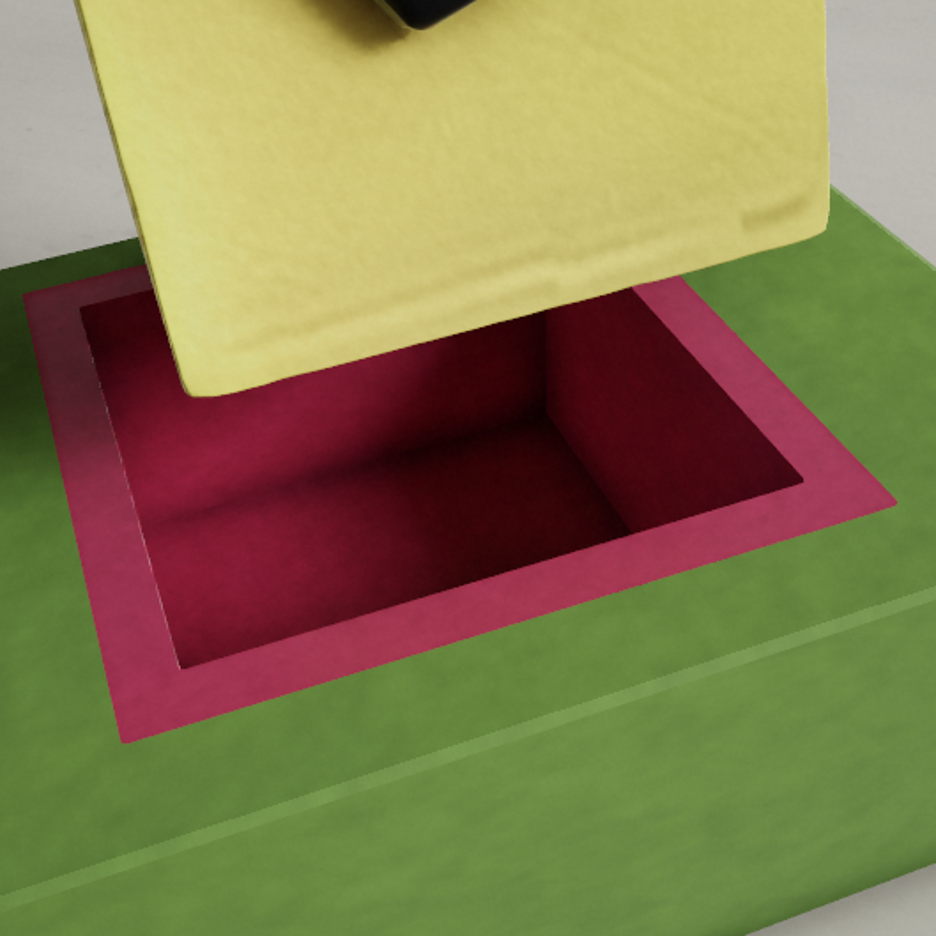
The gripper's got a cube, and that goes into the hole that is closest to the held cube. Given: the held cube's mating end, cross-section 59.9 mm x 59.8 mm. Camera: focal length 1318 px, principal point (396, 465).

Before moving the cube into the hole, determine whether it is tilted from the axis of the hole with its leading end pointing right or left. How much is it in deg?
Right, 5 degrees
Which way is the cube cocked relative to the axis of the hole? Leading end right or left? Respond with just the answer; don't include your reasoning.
Right
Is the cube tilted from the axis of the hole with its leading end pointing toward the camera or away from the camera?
Toward
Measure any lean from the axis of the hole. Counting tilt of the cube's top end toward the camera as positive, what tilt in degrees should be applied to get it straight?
14°
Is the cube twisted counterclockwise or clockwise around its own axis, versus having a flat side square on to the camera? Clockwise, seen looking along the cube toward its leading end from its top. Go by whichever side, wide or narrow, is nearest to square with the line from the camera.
Counterclockwise
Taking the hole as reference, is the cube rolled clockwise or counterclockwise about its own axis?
Clockwise
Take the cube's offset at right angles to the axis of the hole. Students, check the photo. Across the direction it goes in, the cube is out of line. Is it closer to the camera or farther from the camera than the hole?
Farther
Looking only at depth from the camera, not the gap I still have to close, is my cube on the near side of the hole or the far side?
It's on the far side.
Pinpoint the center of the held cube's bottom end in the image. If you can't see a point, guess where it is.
(429, 231)
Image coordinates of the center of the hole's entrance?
(399, 384)
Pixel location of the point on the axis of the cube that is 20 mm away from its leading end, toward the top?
(396, 41)
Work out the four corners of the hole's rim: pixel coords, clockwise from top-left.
(76, 307), (545, 191), (806, 481), (180, 673)
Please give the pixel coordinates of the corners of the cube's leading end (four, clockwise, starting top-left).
(134, 229), (583, 118), (831, 235), (188, 407)
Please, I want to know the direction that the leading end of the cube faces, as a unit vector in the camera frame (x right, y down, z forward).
[0.18, 0.87, 0.45]
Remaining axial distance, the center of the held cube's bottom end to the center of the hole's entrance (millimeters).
11.6 mm
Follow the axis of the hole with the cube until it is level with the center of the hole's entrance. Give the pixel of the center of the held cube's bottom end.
(435, 321)
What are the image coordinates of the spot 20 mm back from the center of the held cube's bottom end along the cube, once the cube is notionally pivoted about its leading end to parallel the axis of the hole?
(416, 52)
